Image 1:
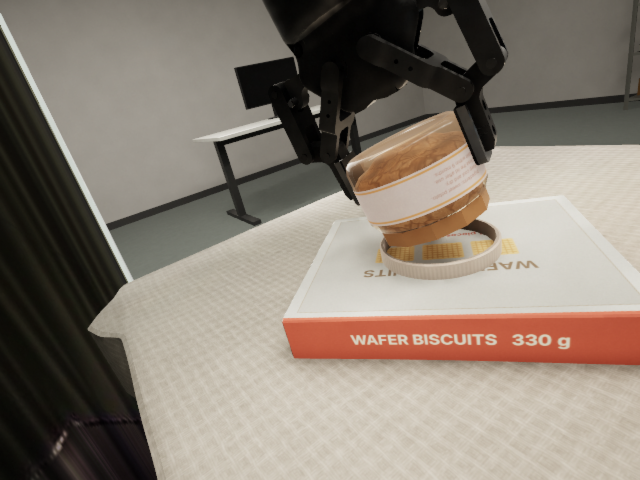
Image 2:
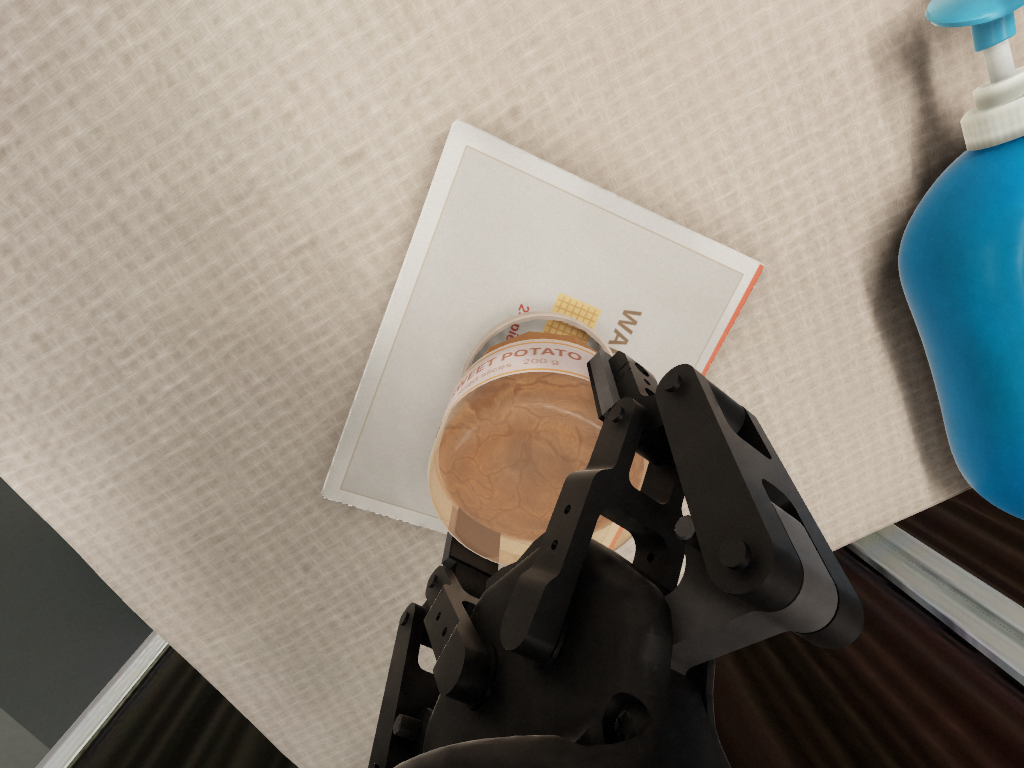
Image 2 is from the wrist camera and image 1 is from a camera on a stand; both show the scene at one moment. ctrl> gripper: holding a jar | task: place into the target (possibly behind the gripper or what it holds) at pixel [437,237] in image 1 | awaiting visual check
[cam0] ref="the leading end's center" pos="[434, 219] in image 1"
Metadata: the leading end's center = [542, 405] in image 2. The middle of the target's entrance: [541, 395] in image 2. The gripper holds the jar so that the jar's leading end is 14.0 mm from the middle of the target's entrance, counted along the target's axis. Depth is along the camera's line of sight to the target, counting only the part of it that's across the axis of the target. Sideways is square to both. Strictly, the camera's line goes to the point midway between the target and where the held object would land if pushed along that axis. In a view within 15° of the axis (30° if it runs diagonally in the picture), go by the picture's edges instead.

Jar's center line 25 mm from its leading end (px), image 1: [420, 188]
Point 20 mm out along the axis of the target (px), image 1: [434, 211]
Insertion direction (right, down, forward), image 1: [0.22, 0.90, 0.38]
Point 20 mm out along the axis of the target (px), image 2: [546, 408]
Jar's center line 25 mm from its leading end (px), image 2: [540, 436]
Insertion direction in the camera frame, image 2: [-0.05, -0.27, 0.96]
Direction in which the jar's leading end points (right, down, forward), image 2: [0.09, -0.50, 0.86]
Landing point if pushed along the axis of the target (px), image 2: [538, 396]
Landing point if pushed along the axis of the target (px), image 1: [436, 237]
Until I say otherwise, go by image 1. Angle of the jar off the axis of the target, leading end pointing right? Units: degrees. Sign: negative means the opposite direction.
+15.8
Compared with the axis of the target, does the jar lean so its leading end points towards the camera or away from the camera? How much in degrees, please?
2.6 degrees towards
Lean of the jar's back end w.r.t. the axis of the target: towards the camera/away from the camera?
Away
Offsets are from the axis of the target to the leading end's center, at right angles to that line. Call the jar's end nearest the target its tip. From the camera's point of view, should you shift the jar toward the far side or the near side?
The near side
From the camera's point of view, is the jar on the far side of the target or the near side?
The far side
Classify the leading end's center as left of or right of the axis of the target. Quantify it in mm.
0.5 mm left
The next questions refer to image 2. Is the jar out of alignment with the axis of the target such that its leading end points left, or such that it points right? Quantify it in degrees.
12.3 degrees right
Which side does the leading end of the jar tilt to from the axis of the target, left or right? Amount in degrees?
12.3 degrees right
